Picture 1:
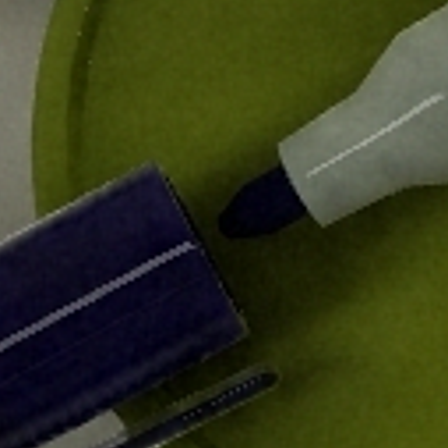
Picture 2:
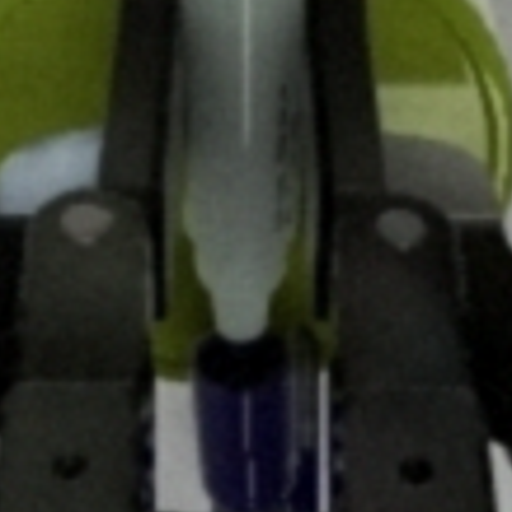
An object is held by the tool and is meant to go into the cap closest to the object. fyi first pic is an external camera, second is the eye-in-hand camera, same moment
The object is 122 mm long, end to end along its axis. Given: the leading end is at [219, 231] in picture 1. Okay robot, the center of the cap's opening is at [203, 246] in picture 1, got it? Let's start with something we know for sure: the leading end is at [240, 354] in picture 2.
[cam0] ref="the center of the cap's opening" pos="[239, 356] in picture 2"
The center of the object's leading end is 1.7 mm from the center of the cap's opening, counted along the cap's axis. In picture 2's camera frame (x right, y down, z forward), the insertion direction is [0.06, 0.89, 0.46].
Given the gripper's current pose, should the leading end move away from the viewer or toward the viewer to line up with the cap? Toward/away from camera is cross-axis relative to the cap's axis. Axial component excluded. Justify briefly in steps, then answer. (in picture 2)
Picture 2: leading end at [240, 354], cap at [239, 356]
Picture 1: leading end at [219, 231], cap at [203, 246]
Let g be the gap along the axis, d the offset away from picture 2's camera, and s the offset to the right in picture 2
s ≈ 0.1 mm
In picture 2 it looks 0.2 mm out along the axis: 0.75 g + 0.66 d = 0.2
In picture 1 it looks 1.6 mm out along the axis: 1.0 g + 0.04 d - 0.01 s = 1.6
Solving: g = 1.7 mm, d = -1.6 mm
So: Away
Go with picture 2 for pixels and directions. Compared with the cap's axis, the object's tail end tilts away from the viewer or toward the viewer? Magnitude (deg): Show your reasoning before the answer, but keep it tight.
If it were straight, the object would be seen about 49° from end-on
It's seen about 38° from end-on
Its tail end leans 49 - 38 = 11° toward the viewer, so its leading end points away from the viewer
So: 11° toward
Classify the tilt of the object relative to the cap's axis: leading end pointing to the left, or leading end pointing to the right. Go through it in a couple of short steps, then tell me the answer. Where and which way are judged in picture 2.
Leading end at [240, 354]
50 mm back along its center line: [241, 99]
If it were straight, that would be at [221, 59]
The difference has a component of 17.3 px to the right
At about 7.89 px/mm, that's 17.3 / 7.89 = 2.2 mm
Its tail end leans asin(2.2 / 50) = 3° that way, so its leading end points to the left
So: Left
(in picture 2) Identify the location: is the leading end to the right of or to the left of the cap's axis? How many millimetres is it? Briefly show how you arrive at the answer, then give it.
Leading end at [240, 354], cap at [239, 356]
Gap along the axis ≈ 1.7 mm
Pushed straight in, it lands at [241, 363]
Its miss has a component of 0.8 px to the right
Scale that way ≈ 6.85 px/mm
Offset = 0.8 / 6.85 = 0.1 mm
So: 0.1 mm right
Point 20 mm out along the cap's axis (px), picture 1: [427, 124]
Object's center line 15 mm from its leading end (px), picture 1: [386, 136]
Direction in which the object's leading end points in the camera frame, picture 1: [-0.87, 0.45, 0.22]
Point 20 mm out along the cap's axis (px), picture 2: [232, 247]
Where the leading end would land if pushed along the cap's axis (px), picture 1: [200, 242]
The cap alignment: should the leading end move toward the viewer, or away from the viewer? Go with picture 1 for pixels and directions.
Away
